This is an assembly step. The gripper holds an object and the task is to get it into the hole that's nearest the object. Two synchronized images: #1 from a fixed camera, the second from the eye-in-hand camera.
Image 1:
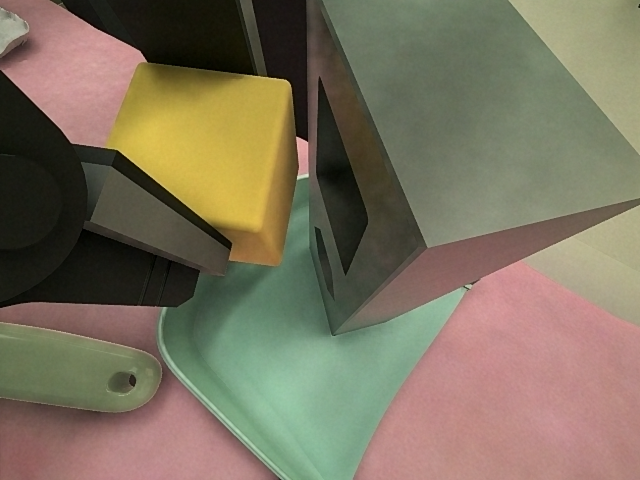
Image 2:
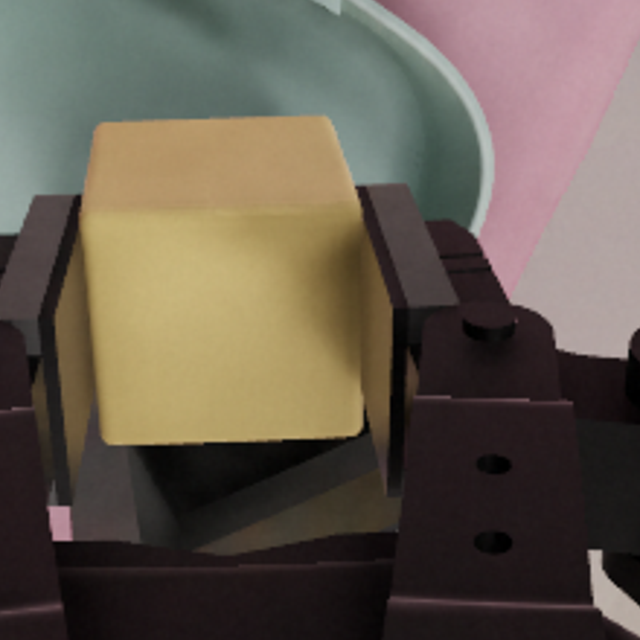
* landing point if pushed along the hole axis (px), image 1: (331, 180)
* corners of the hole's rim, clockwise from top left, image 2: (123, 430), (331, 332), (392, 460), (144, 573)
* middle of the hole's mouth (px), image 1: (333, 190)
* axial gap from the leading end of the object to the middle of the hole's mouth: 0.0112 m
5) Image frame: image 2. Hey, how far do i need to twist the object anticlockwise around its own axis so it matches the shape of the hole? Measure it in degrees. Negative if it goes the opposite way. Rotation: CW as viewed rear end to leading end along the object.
7
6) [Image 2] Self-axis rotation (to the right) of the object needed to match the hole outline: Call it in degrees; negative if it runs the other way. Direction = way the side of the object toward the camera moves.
7
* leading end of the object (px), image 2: (228, 380)
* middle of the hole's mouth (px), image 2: (245, 445)
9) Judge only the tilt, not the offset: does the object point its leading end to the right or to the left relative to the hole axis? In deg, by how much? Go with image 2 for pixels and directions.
left, 22°
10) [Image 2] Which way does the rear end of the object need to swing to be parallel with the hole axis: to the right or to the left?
left
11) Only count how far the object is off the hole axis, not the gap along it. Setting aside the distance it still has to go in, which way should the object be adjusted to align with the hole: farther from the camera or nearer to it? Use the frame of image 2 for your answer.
Farther
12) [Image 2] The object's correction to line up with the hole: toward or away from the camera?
Away
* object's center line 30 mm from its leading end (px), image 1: (162, 171)
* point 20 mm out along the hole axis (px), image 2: (184, 332)
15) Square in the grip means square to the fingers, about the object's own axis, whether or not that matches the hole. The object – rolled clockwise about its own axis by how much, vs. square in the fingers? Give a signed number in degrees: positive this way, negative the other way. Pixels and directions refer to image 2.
-1
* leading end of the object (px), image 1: (286, 189)
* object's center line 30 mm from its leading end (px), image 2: (220, 168)
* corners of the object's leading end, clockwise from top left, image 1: (292, 77), (300, 167), (281, 268), (258, 230)
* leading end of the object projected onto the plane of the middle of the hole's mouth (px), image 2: (261, 442)
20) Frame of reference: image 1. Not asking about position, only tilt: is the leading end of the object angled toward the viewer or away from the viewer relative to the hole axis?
toward
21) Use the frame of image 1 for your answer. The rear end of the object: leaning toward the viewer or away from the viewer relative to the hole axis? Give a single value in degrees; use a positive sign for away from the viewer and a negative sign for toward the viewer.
12
